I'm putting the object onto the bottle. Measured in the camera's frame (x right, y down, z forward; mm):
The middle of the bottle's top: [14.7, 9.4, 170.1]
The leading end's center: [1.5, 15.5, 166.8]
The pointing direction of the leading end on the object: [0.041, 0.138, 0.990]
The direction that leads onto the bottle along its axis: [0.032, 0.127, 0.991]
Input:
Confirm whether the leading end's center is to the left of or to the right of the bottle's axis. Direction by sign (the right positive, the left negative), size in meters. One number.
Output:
-0.0131
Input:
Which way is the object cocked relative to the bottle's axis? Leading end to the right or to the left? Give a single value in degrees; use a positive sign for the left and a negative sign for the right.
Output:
-0.5
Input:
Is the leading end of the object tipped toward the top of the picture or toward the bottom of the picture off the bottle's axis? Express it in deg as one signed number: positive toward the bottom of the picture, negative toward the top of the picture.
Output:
0.6
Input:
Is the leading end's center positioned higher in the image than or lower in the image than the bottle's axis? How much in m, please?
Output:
lower, 0.0066 m
